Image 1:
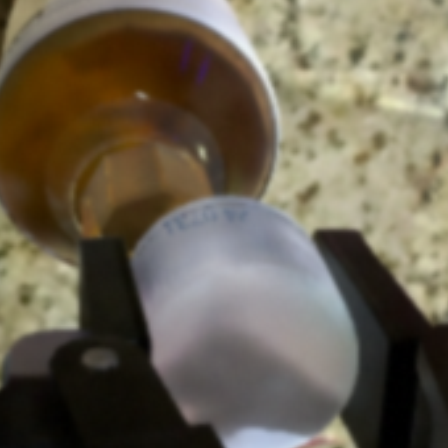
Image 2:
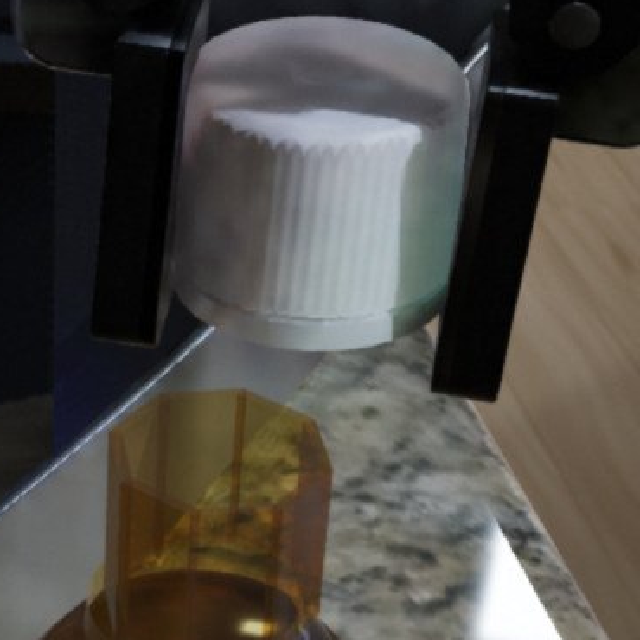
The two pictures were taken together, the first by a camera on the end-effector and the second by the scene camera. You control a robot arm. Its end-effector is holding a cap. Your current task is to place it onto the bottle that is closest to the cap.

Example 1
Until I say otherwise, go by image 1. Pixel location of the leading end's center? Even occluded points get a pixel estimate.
[223, 288]
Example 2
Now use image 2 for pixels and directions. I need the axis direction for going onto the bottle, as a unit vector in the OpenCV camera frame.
[0.01, 0.83, 0.55]
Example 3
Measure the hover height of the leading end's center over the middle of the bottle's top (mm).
21.4
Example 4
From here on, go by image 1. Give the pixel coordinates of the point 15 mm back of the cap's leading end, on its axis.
[236, 336]
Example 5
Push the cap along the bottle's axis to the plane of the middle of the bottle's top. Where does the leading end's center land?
[207, 232]
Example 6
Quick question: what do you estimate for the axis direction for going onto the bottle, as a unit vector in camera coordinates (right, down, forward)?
[0.03, -0.37, 0.93]
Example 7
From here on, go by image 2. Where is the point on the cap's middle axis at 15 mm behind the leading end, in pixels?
[317, 154]
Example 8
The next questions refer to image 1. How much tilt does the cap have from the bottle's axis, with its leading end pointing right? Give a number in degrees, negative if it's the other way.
0.8
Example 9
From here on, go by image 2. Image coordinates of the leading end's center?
[310, 277]
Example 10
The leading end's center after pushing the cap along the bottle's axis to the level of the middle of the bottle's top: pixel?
[297, 438]
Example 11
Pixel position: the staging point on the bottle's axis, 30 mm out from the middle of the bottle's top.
[232, 218]
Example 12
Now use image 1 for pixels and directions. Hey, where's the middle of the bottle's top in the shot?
[157, 253]
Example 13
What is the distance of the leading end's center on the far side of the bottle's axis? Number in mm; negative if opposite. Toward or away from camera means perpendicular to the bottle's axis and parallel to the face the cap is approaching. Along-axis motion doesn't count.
-1.9
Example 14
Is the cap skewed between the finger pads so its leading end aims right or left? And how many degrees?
4.4° right
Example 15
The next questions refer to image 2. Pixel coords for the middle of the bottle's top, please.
[219, 449]
